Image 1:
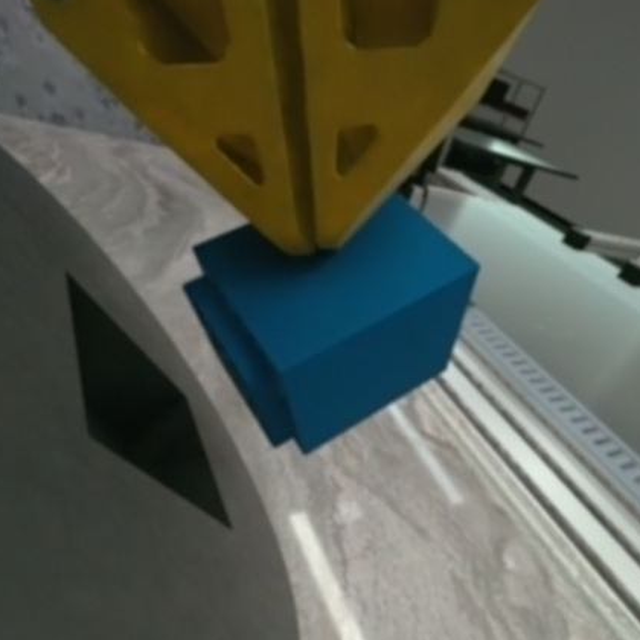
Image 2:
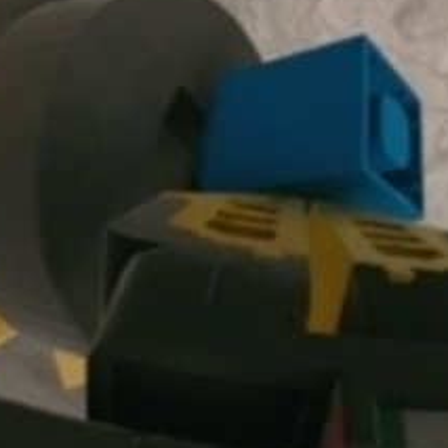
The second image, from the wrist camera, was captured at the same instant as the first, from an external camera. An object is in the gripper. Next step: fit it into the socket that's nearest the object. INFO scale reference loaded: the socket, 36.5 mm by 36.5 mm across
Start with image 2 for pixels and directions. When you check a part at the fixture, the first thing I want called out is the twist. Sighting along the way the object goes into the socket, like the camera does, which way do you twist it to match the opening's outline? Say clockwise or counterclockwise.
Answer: clockwise
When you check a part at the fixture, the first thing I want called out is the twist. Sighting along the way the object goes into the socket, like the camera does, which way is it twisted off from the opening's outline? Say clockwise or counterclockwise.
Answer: counterclockwise
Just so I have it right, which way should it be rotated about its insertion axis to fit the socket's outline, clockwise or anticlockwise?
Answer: Clockwise
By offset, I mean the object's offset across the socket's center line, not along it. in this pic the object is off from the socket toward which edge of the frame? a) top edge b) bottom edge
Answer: a
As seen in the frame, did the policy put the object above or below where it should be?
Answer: Above
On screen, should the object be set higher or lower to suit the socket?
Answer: lower
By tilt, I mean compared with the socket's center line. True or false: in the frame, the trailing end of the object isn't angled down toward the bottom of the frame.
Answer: True
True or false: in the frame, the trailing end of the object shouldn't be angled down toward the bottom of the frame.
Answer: False
